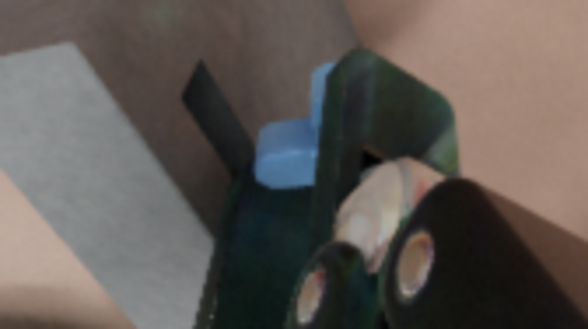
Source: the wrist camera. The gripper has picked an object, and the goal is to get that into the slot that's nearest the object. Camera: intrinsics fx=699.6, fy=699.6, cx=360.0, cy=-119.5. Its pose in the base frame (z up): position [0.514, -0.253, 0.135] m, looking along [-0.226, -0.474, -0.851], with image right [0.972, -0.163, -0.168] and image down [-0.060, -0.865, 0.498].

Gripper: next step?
Tilt the object's rear end 16 degrees toward the viewer, pivoting on its leading end. Shift the object 4.5 mm toward the top of the picture and 5.1 mm away from the viewer. Then slide it straight in.
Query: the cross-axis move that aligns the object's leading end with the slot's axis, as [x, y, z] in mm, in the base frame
[0.1, -0.6, -6.8]
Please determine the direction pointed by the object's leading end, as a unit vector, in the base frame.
[-0.98, -0.01, 0.20]
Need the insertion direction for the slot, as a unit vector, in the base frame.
[-0.98, -0.21, 0.00]
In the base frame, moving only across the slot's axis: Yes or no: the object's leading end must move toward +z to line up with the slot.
no
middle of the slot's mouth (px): x=227, y=134
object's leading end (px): x=257, y=157
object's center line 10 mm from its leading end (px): x=313, y=149
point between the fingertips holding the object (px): x=346, y=138
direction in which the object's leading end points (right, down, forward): [-0.98, 0.17, 0.06]
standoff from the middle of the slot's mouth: 9.0 mm
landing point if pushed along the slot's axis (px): x=213, y=163
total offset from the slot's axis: 6.8 mm
